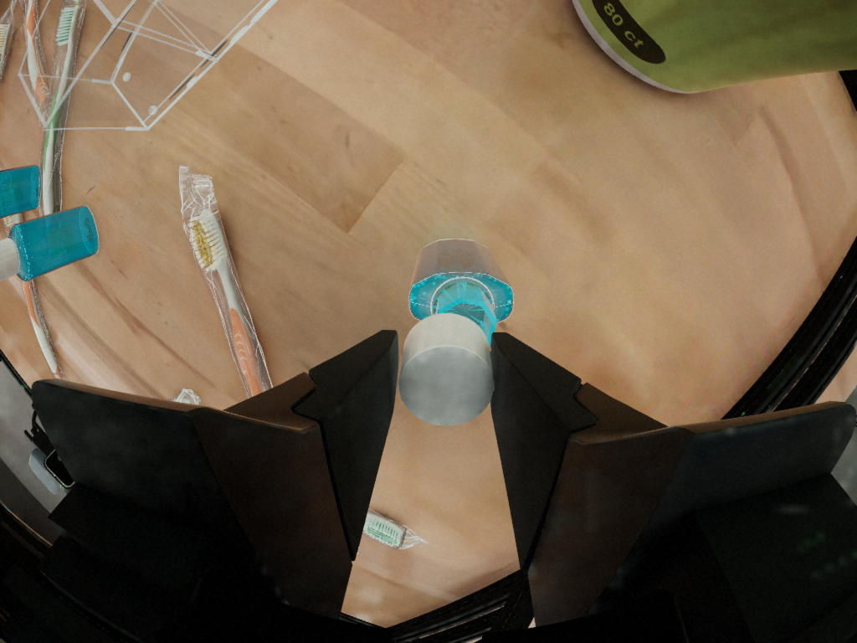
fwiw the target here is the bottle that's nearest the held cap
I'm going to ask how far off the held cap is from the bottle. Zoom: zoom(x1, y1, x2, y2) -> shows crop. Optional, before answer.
zoom(370, 250, 530, 410)
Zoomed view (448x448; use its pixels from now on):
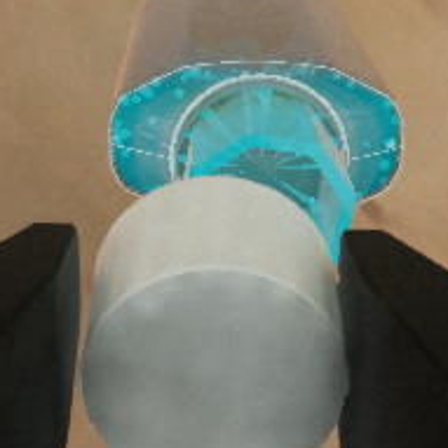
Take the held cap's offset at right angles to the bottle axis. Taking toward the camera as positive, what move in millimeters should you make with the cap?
4.1 mm
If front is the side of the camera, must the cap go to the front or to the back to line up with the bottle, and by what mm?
To the front, 4.1 mm.
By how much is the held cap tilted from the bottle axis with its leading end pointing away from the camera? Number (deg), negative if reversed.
0
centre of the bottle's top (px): (267, 215)
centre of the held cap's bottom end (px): (214, 286)
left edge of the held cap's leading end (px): (95, 293)
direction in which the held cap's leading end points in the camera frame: [0.04, -0.38, 0.92]
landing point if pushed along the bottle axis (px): (214, 257)
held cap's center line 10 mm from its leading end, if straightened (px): (215, 338)
